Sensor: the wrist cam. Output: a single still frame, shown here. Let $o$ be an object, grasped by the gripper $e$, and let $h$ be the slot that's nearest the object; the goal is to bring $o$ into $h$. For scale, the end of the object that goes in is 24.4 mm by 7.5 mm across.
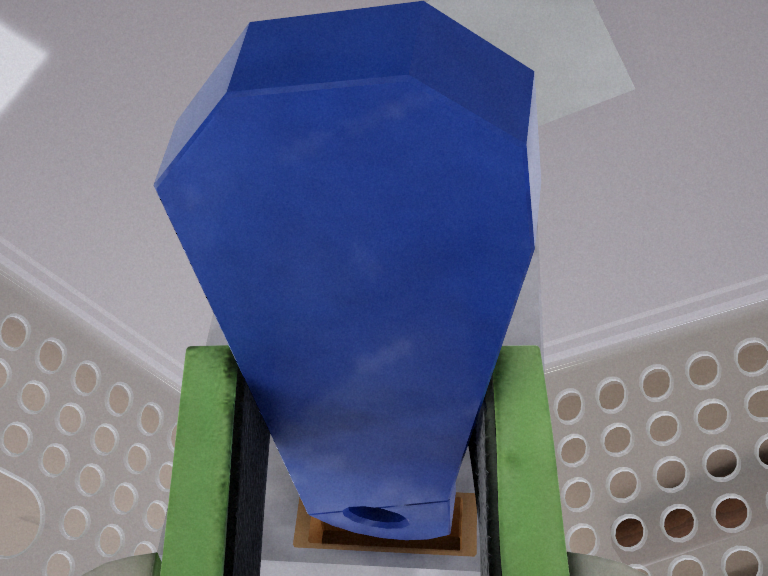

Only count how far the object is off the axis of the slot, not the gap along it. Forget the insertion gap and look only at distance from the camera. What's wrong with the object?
Too close to the camera.

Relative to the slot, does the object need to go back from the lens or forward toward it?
Back from the lens, 1 mm.

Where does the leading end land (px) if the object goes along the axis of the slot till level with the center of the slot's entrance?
(383, 523)

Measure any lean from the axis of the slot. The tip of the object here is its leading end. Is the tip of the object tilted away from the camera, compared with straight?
Yes

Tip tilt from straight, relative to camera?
8.4° away from the camera.

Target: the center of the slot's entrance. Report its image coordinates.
(386, 519)

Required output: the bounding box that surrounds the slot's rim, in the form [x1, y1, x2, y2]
[307, 490, 462, 550]

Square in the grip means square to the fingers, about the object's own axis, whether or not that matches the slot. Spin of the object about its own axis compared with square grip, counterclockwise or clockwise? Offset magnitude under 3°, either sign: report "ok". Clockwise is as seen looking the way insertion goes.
Clockwise

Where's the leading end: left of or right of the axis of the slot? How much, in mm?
Left, 1 mm

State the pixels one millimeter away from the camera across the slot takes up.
5.3

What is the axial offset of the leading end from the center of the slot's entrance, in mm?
3 mm

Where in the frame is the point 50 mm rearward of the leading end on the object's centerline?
(370, 402)

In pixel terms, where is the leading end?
(382, 516)

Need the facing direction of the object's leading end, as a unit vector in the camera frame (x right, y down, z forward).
[0.03, 0.51, 0.86]

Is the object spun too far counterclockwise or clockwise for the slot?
Clockwise

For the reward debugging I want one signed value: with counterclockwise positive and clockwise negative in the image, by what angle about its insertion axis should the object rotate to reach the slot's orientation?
5.5°
